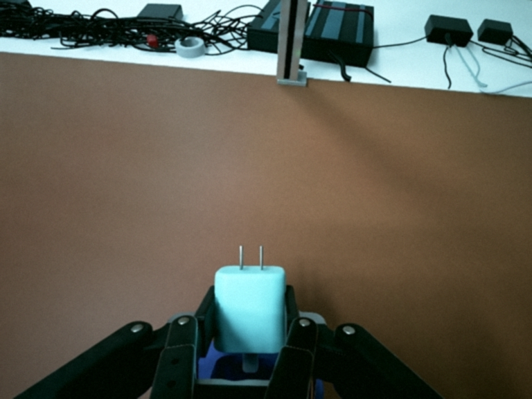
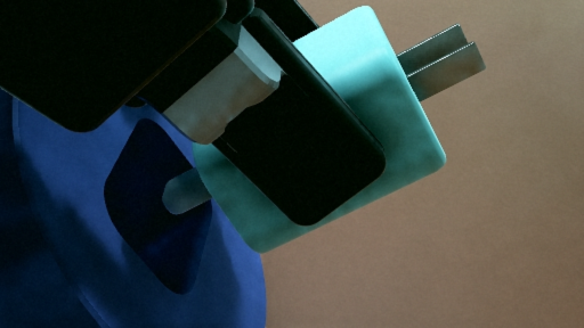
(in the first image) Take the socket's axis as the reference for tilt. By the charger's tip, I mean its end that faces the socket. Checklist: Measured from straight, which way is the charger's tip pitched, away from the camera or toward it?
The tip is pitched 3° toward the camera.
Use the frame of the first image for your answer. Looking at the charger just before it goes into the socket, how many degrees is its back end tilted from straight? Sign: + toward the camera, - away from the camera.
-3°
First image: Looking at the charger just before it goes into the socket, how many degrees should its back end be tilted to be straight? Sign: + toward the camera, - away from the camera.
+3°
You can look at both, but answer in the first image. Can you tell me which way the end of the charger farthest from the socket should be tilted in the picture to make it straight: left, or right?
Right
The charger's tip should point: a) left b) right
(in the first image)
a
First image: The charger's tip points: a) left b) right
b
